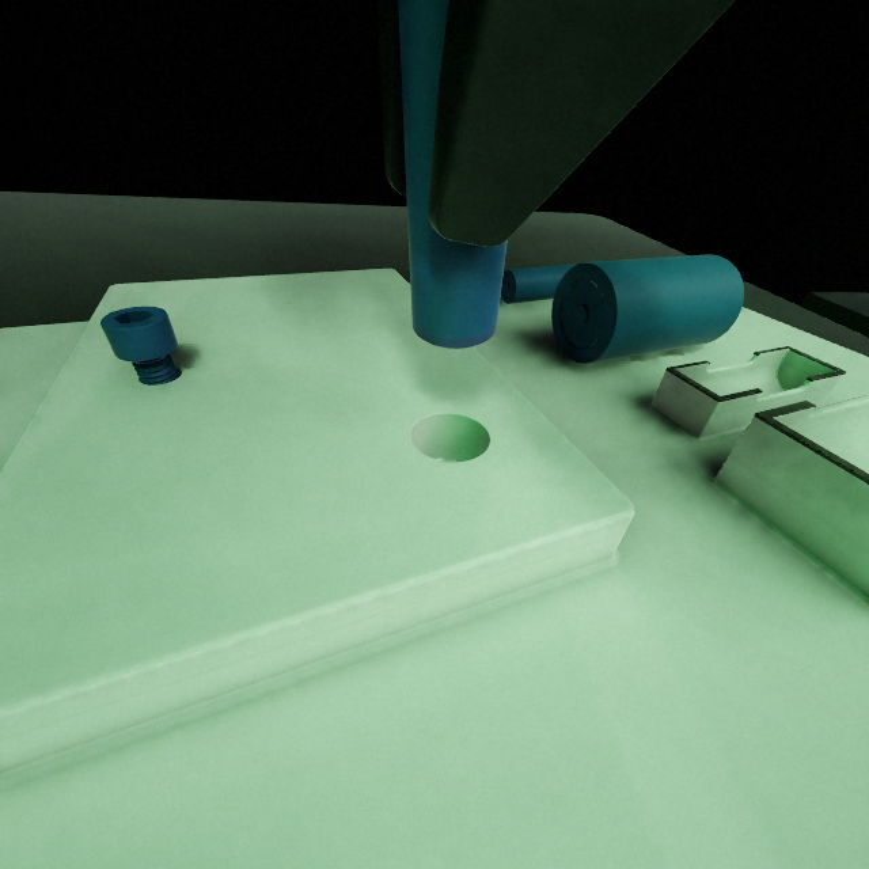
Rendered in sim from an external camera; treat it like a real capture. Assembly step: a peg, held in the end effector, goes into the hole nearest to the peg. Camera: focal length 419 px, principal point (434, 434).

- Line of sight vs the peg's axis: 58°

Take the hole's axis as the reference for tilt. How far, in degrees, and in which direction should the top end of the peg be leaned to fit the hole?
2° to the right

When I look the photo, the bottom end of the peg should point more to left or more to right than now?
left
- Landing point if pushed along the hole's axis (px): (445, 421)

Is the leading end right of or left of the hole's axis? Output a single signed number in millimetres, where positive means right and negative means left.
-1.2

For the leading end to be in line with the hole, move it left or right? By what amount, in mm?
1.2 mm right

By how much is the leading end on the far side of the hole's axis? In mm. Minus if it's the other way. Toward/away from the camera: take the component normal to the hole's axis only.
+5.0

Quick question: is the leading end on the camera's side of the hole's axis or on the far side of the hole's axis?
Far side

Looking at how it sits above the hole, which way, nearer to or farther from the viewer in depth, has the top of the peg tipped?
Toward the viewer

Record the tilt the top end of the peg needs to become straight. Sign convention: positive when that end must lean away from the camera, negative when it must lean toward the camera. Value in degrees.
9°
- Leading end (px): (454, 326)
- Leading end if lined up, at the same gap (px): (459, 337)
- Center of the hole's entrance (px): (450, 435)
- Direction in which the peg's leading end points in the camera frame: [-0.01, 0.69, 0.72]
